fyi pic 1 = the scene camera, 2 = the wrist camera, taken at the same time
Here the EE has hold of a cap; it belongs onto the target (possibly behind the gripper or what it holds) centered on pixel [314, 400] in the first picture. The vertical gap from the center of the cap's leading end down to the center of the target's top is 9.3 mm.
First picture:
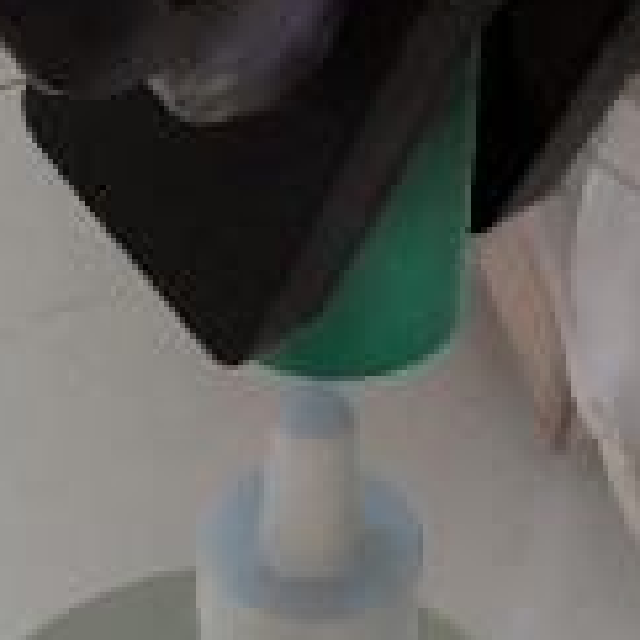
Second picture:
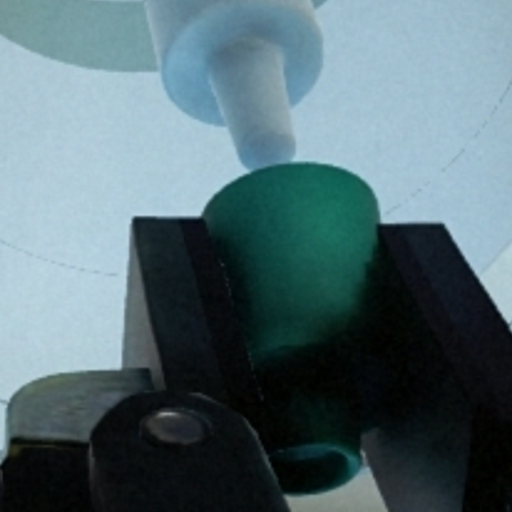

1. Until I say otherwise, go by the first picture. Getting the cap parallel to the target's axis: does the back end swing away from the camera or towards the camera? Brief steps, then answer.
If it were straight, the cap would be seen about 46° from end-on
It's seen about 60° from end-on
Its back end leans 60 - 46 = 14° away from the camera, so its leading end points towards the camera
Final answer: towards
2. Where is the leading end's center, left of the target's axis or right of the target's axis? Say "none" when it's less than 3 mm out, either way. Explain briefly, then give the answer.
Leading end at (337, 313), target at (314, 400)
Gap along the axis ≈ 9.3 mm
Pushed straight on, it lands at (333, 408)
Its miss has a component of 19.5 px right
Scale that way ≈ 13.87 px/mm
Offset = 19.5 / 13.87 = 1.4 mm
Final answer: none
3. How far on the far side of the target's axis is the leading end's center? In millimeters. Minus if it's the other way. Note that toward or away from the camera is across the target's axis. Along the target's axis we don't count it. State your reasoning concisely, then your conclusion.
The first picture: leading end at (337, 313), target at (314, 400)
The second picture: leading end at (286, 212), target at (270, 161)
Let g be the gap along the axis, d the offset away from the first picture's camera, and s the offset to the right in the first picture
s ≈ 1.4 mm
In the first picture it looks 5.9 mm out along the axis: 0.69 g + 0.72 d - 0.01 s = 5.9
In the second picture it looks 0.0 mm across the axis (right is positive): -0.9 d - 0.43 s = 0.0
Solving: g = 9.3 mm, d = -0.7 mm
Final answer: -0.7
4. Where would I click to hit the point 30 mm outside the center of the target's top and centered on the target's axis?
(324, 50)
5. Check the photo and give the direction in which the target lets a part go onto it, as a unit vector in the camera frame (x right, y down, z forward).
[-0.11, 0.56, 0.82]
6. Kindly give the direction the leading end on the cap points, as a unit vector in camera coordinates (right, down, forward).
[-0.04, 0.74, 0.67]
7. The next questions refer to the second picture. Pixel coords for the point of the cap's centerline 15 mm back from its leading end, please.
(295, 346)
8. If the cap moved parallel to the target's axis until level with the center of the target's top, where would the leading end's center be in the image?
(267, 150)
